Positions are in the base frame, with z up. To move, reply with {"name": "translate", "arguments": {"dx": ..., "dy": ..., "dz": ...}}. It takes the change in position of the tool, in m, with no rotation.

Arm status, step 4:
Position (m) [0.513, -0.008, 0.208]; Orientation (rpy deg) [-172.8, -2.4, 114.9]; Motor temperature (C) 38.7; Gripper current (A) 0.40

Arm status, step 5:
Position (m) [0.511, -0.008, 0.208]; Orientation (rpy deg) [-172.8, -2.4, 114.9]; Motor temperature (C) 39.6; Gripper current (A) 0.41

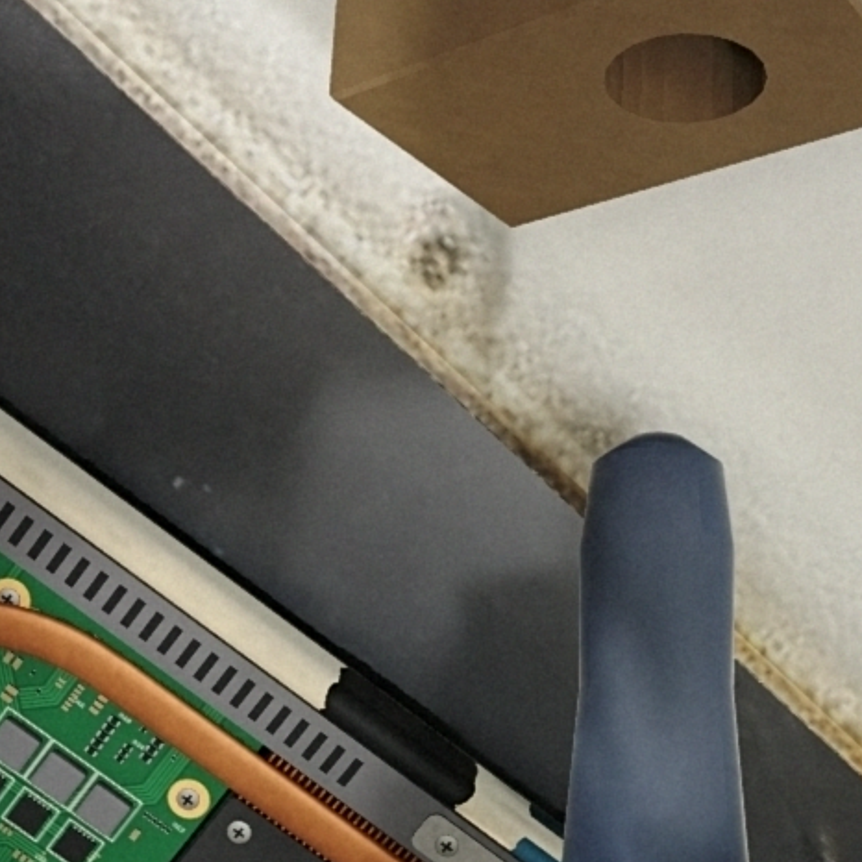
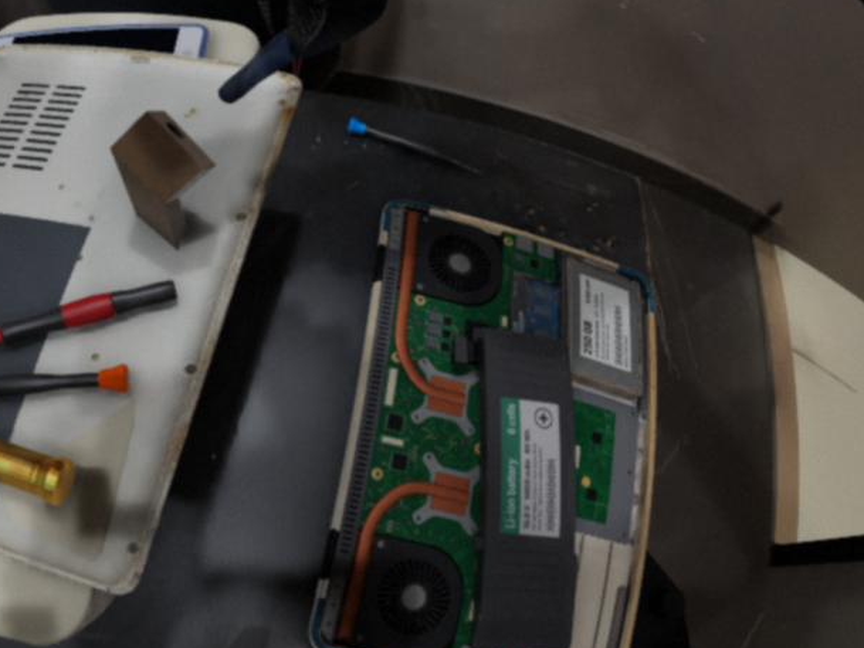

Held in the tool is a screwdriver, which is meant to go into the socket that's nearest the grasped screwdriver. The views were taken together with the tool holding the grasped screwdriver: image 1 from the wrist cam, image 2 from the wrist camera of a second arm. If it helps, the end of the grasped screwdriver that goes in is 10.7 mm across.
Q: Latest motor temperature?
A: 39.6 C
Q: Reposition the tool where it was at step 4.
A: {"name": "translate", "arguments": {"dx": 0.002, "dy": 0.000, "dz": 0.000}}
